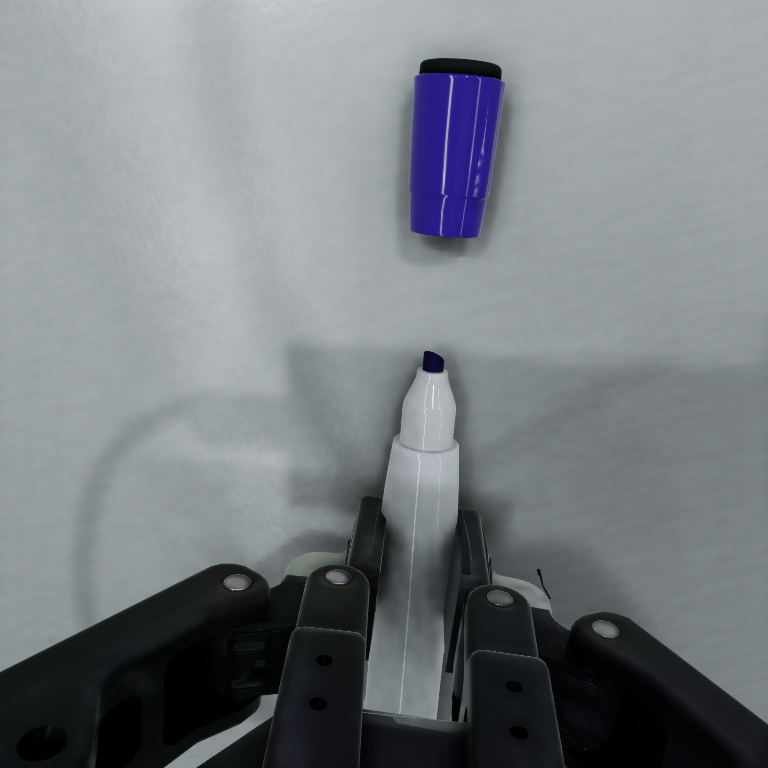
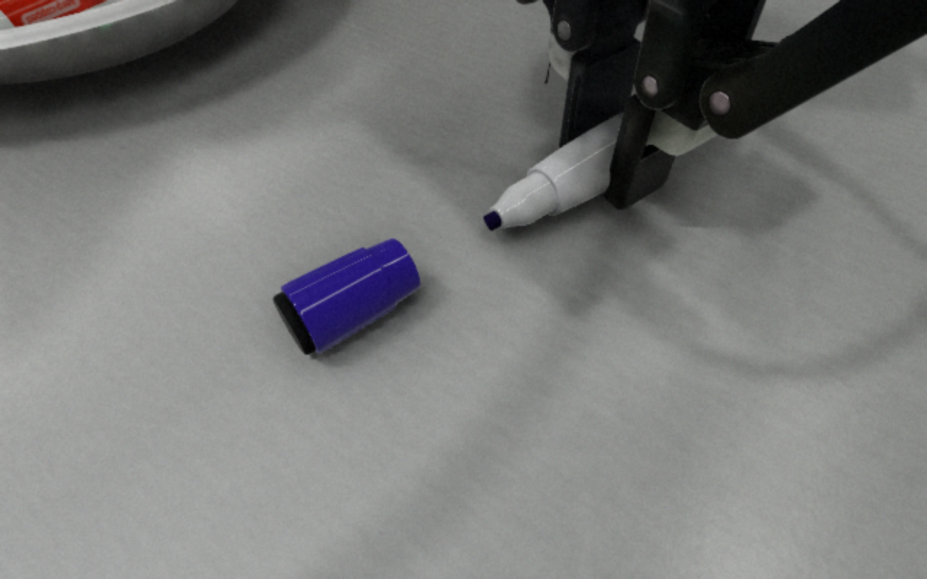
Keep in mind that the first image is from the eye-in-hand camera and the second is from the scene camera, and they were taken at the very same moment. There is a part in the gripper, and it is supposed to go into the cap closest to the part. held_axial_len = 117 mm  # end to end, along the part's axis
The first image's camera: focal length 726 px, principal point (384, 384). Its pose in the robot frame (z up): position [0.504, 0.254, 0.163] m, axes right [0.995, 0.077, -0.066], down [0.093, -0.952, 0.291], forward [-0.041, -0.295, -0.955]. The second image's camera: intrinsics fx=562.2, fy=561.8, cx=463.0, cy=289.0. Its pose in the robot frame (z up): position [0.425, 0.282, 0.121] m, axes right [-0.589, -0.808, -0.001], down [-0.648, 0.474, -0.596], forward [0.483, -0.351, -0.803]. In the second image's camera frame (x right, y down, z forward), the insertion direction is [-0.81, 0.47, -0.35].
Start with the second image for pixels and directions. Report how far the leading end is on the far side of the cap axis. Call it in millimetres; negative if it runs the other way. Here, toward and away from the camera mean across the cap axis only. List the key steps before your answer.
The second image: leading end at (484, 225), cap at (405, 263)
The first image: leading end at (432, 350), cap at (444, 233)
Let g be the gap along the axis, d the offset away from the second image's camera, and s the offset downward in the second image
s ≈ 1.2 mm
In the second image it looks 24.1 mm out along the axis: 0.96 g - 0.29 d = 24.1
In the first image it looks -0.1 mm across the axis (right is positive): 0.57 d - 0.82 s = -0.1
Solving: g = 25.6 mm, d = 1.6 mm
=> 1.6
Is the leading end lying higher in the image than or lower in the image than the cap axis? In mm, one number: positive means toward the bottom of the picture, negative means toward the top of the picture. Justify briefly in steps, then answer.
Leading end at (484, 225), cap at (405, 263)
Gap along the axis ≈ 25.6 mm
Pushed straight in, it lands at (405, 268)
Its miss has a component of 4.6 px toward the bottom of the picture
Scale that way ≈ 3.9 px/mm
Offset = 4.6 / 3.9 = 1.2 mm
=> 1.2
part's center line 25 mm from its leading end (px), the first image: (422, 455)
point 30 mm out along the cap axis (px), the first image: (430, 372)
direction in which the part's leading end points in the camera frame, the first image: [0.07, -0.96, -0.27]
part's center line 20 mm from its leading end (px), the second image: (539, 193)
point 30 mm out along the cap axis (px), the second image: (497, 213)
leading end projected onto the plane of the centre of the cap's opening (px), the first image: (443, 232)
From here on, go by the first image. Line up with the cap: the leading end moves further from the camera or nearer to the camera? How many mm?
1.9 mm nearer
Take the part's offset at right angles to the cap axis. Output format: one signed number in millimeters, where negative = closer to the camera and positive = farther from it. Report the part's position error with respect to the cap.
1.9
